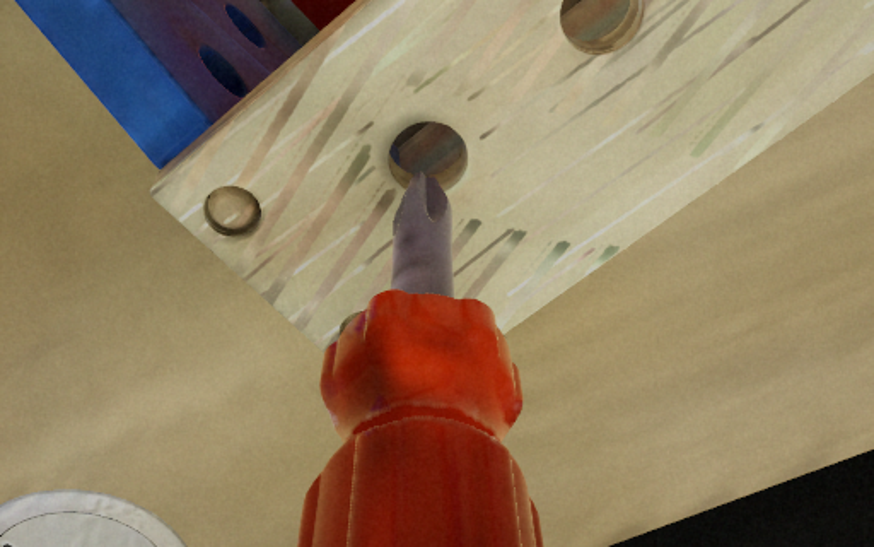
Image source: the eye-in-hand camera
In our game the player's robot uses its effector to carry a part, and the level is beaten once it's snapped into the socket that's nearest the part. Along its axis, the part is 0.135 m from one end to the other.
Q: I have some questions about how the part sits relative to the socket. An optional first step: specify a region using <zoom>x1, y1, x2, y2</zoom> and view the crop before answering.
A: <zoom>340, 80, 540, 280</zoom>
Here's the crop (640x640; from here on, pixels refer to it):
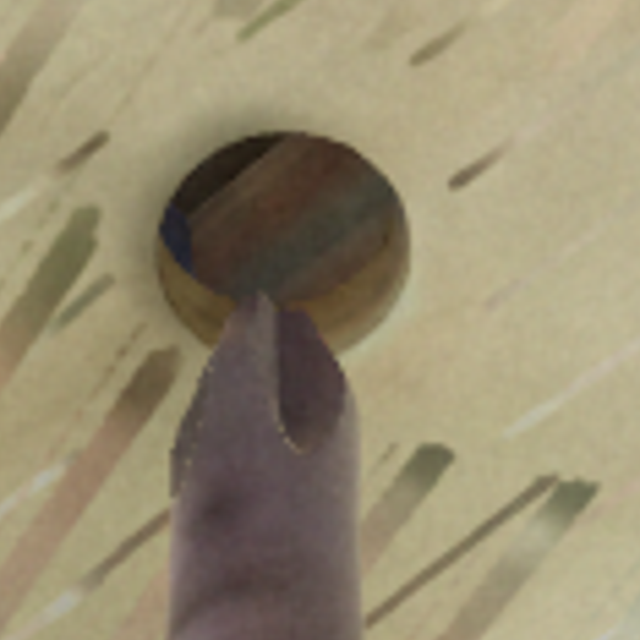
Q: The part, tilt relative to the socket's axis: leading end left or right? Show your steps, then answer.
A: Leading end at (266, 329)
30 mm back along its center line: (264, 597)
If it were straight, that would be at (305, 584)
The difference has a component of 43.4 px left
At about 20.66 px/mm, that's 43.4 / 20.66 = 2.1 mm
Its tail end leans asin(2.1 / 30) = 4° that way, so its leading end points right
=> right
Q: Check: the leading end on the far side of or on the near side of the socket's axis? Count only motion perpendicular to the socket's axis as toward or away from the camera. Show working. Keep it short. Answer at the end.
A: Leading end at (266, 329), socket at (285, 252)
Gap along the axis ≈ 5.2 mm
Pushed straight in, it lands at (261, 292)
Its miss has a component of 35.6 px to the far side
Scale that way ≈ 15.79 px/mm
Offset = 35.6 / 15.79 = 2.3 mm
=> far side
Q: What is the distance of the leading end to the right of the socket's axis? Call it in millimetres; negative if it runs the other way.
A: -1.8
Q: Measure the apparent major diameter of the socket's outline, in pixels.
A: 252 px
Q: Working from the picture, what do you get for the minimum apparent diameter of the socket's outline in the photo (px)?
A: 231 px
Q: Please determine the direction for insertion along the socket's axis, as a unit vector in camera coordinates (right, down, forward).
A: [-0.08, -0.50, 0.87]
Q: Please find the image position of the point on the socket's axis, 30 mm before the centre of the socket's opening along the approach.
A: (326, 487)
